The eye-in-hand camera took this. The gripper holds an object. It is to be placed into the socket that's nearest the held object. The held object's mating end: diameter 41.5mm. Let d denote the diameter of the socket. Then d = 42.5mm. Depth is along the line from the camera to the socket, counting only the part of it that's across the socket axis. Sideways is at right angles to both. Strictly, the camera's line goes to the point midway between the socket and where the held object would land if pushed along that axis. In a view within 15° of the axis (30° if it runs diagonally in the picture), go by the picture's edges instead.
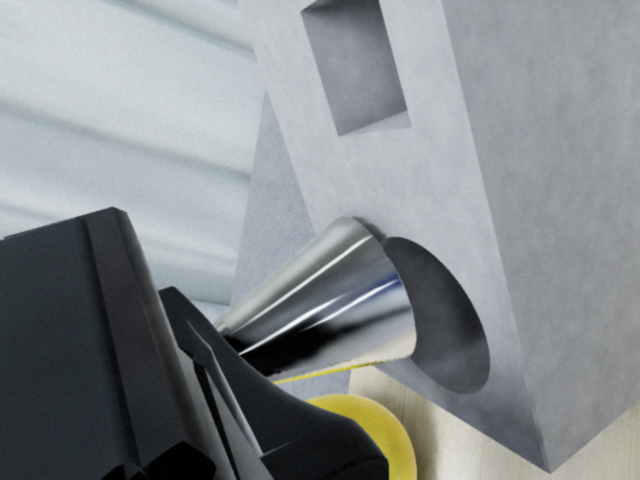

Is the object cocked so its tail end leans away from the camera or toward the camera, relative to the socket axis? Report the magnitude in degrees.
away, 3.5°
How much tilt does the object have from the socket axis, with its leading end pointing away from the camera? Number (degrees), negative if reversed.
-3.5
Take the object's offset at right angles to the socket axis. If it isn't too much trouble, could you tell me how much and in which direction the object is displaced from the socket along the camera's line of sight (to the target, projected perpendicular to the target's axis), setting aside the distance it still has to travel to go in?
12.0 mm away from the camera
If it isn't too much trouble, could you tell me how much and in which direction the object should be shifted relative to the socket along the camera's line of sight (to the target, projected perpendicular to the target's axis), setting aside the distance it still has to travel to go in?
12.0 mm toward the camera
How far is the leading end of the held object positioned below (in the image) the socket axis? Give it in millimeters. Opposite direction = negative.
-13.0
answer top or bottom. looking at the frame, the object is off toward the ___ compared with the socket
top
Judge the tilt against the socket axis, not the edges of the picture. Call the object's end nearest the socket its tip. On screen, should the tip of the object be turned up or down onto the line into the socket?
up
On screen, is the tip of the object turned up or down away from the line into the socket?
down
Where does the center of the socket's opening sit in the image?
(423, 315)
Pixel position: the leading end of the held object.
(369, 287)
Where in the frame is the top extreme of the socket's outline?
(380, 241)
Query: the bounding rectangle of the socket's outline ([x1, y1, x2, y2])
[371, 237, 490, 394]
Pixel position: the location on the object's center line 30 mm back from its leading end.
(269, 336)
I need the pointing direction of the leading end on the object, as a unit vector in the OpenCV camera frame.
[0.87, -0.38, 0.31]
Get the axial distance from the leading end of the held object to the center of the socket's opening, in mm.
3.4 mm
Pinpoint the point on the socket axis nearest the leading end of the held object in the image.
(413, 322)
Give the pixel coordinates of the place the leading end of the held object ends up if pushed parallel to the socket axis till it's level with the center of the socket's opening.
(379, 282)
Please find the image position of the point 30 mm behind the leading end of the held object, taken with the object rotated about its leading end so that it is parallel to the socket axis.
(272, 339)
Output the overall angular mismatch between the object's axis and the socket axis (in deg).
4.2°
